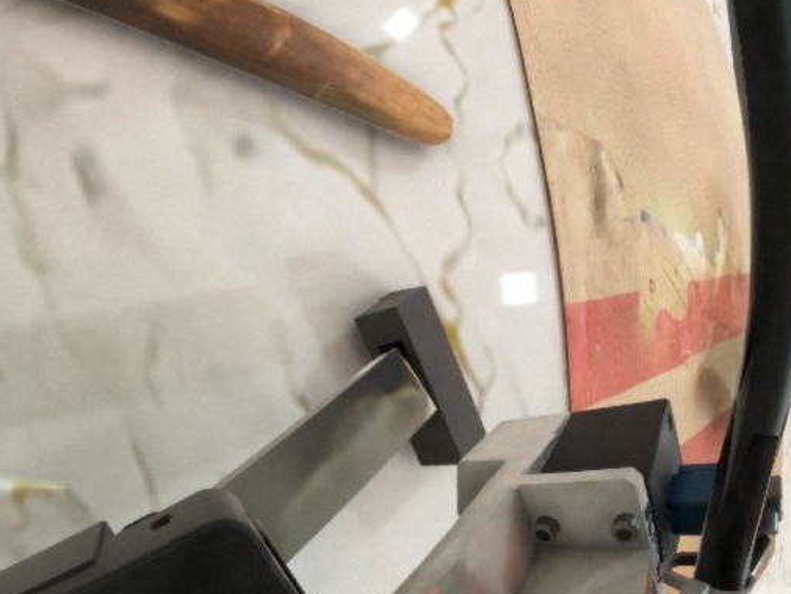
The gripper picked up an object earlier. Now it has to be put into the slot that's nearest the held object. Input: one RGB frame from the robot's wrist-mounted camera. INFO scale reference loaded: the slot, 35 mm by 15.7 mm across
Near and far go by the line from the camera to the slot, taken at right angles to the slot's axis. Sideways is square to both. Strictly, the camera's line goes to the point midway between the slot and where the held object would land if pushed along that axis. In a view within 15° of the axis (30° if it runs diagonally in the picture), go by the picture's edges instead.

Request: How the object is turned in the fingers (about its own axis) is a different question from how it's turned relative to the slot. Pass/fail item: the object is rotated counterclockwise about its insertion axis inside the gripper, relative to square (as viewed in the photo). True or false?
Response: True
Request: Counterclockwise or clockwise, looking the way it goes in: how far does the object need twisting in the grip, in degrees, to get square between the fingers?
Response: clockwise, 10 degrees
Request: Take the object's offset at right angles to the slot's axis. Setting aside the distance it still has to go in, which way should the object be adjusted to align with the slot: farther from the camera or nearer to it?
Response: Farther
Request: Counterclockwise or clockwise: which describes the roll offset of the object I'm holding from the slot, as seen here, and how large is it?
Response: Counterclockwise, 11°.
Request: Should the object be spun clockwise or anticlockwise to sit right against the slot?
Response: clockwise
